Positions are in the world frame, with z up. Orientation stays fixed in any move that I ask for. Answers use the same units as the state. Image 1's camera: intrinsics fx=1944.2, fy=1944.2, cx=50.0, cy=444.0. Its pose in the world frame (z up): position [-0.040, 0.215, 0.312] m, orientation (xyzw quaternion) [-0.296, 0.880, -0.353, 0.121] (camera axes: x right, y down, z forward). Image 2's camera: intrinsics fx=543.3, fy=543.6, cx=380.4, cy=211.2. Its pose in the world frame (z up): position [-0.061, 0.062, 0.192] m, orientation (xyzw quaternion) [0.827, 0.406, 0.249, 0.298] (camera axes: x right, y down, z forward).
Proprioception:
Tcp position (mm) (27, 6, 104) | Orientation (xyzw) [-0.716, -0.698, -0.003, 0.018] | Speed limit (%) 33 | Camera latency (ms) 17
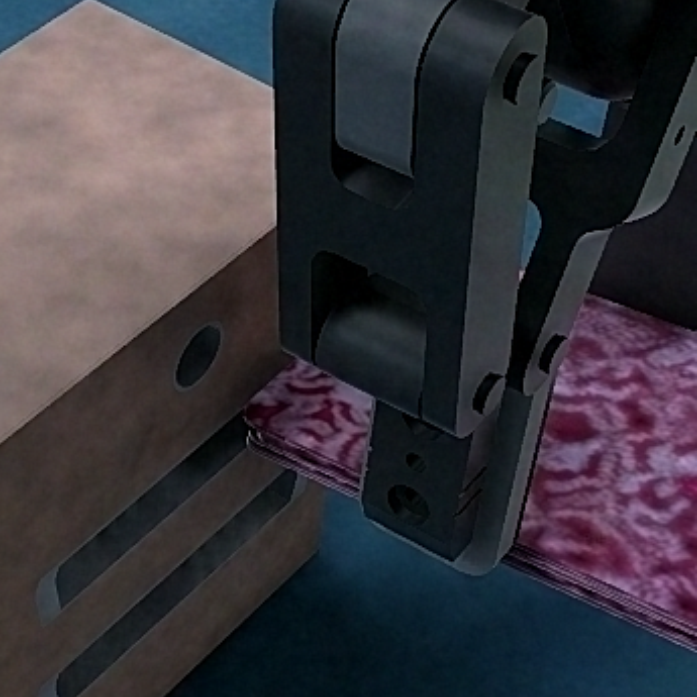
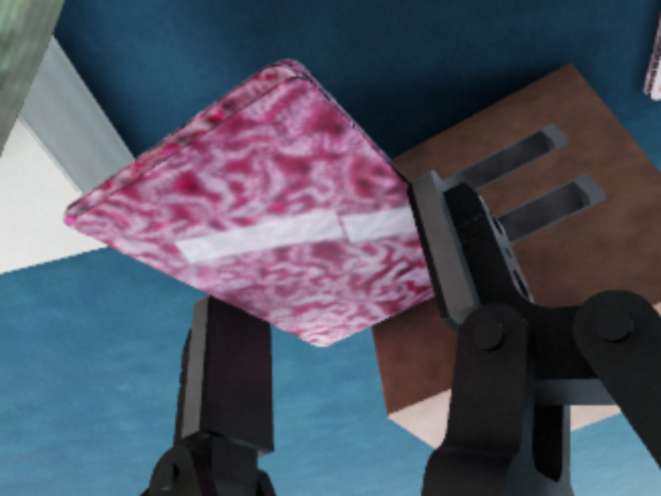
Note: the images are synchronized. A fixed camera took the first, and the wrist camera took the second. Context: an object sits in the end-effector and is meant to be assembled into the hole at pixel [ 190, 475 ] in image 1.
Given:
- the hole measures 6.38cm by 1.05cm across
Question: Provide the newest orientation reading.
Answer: [-0.716, -0.698, -0.003, 0.018]
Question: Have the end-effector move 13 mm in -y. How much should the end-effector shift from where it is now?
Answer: (0, -13, 0)
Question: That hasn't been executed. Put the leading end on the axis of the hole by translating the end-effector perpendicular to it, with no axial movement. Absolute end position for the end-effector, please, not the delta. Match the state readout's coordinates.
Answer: (30, 37, 93)
